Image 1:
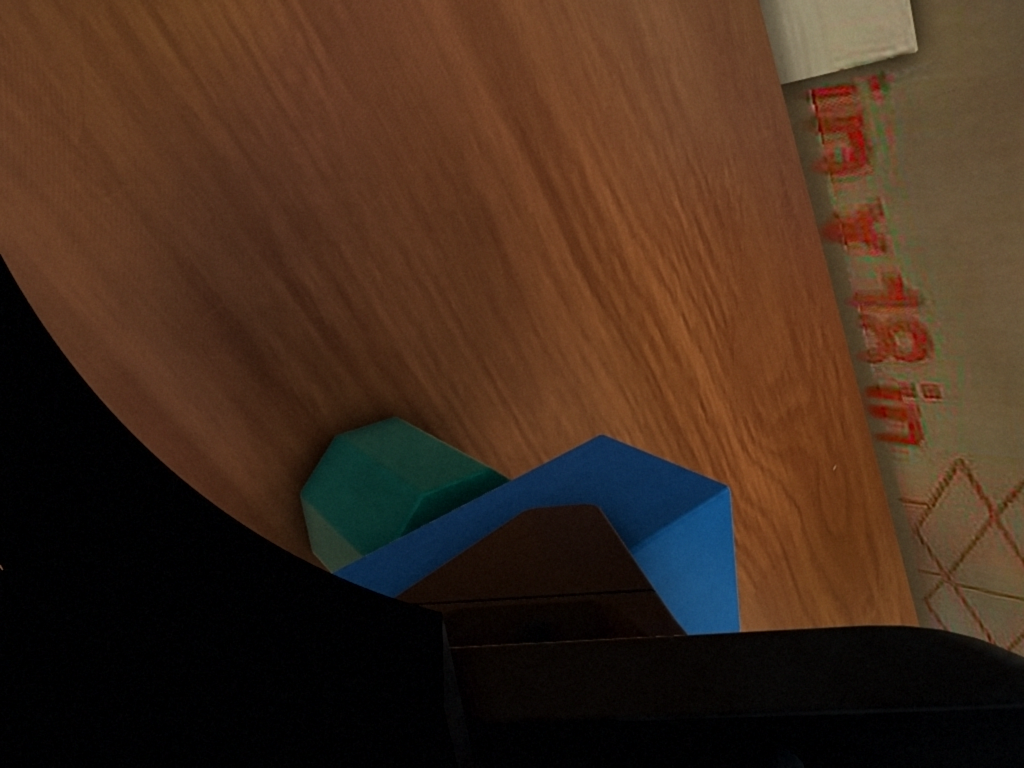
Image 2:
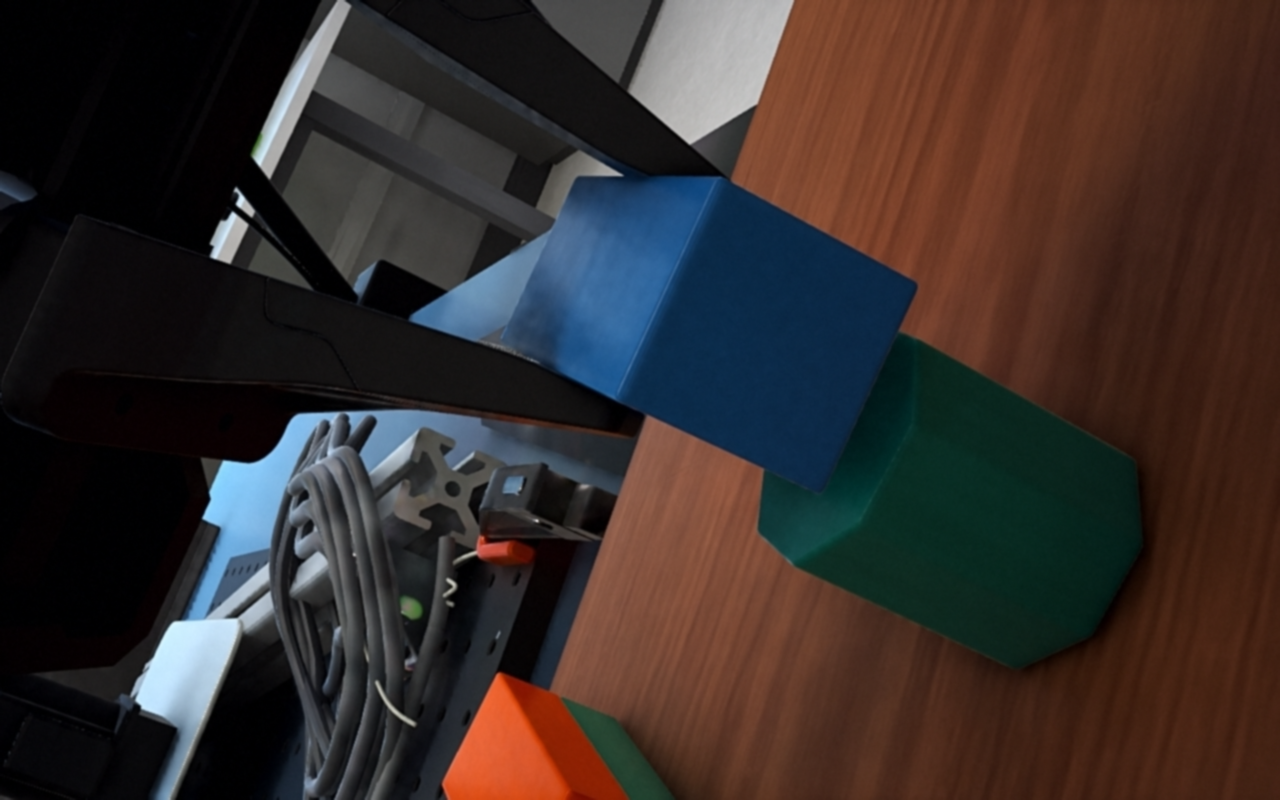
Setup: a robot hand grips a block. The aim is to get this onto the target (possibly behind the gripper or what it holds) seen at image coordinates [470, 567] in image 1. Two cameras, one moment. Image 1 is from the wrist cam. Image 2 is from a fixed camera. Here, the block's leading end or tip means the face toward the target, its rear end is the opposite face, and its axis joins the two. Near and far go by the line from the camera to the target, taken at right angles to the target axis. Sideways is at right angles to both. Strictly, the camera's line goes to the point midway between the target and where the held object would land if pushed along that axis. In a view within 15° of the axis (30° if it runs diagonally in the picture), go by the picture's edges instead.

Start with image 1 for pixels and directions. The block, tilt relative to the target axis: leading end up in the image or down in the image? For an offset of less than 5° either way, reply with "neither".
neither
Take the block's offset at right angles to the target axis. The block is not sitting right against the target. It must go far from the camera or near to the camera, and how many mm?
Far from the camera, by 7 mm.
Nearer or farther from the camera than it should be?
nearer
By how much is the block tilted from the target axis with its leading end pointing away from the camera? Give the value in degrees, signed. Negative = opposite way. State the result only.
-1.1
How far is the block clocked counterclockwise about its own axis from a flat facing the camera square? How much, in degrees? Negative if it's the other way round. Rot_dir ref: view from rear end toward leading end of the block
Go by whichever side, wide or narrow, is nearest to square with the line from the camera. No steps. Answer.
-30.6
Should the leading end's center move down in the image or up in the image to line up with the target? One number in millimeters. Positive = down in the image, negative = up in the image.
0
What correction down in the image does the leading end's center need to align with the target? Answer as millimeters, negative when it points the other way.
0
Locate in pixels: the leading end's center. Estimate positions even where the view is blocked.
(480, 573)
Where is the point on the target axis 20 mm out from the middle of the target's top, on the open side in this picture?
(534, 615)
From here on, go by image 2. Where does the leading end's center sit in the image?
(774, 360)
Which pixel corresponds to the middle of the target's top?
(832, 440)
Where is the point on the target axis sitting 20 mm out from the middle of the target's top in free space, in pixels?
(713, 379)
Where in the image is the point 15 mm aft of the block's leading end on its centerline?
(683, 315)
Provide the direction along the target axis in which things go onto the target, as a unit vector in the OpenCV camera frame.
[0.84, 0.42, 0.35]
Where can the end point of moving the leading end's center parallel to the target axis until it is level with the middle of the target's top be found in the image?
(840, 395)
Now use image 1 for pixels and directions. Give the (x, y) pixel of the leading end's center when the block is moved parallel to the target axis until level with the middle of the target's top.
(446, 547)
